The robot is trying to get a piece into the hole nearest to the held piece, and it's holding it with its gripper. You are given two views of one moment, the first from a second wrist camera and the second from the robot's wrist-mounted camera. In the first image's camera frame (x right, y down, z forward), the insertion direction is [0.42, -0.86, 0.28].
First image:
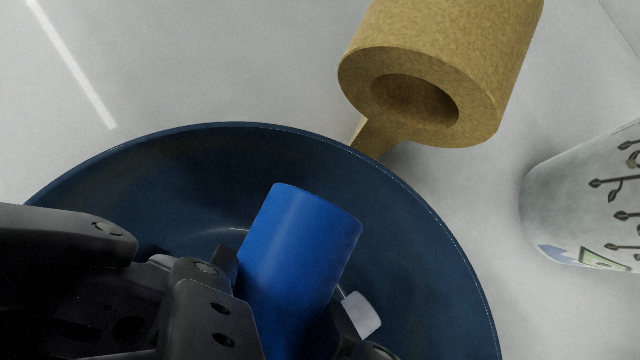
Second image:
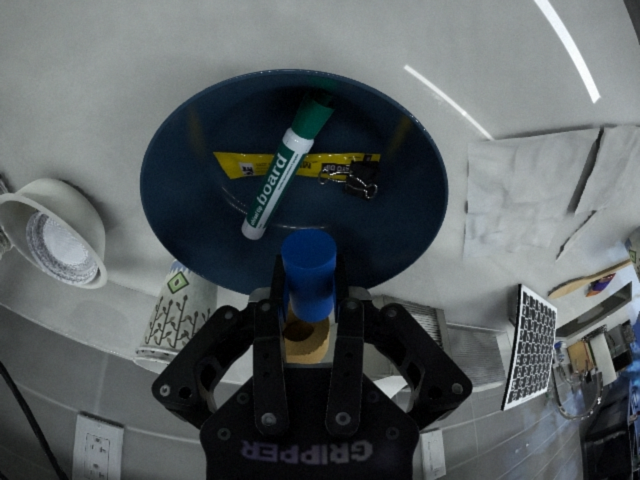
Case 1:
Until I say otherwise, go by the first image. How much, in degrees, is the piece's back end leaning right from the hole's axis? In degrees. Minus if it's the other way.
-1
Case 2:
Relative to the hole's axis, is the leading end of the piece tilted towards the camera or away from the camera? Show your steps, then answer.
If it were straight, the piece would be seen about 77° from end-on
It's seen about 81° from end-on
Its back end leans 81 - 77 = 4° away from the camera, so its leading end points towards the camera
=> towards
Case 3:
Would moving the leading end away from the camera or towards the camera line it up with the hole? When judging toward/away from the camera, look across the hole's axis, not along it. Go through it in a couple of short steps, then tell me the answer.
The first image: leading end at [318, 205], hole at [413, 103]
The second image: leading end at [312, 304], hole at [296, 324]
Let g be the gap along the axis, d the offset away from the first image's camera, and s the offset to the right in the first image
s ≈ -13.6 mm
In the first image it looks 37.8 mm out along the axis: 0.87 g + 0.5 d + 0.02 s = 37.8
In the second image it looks 12.1 mm out along the axis: 0.37 g + 0.93 d = 12.1
Solving: g = 47.0 mm, d = -5.7 mm
=> away
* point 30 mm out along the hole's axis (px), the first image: [378, 179]
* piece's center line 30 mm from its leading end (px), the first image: [272, 299]
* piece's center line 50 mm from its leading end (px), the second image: [309, 259]
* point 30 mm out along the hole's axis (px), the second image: [293, 310]
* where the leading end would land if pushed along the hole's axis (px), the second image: [313, 327]
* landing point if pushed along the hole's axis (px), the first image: [379, 78]
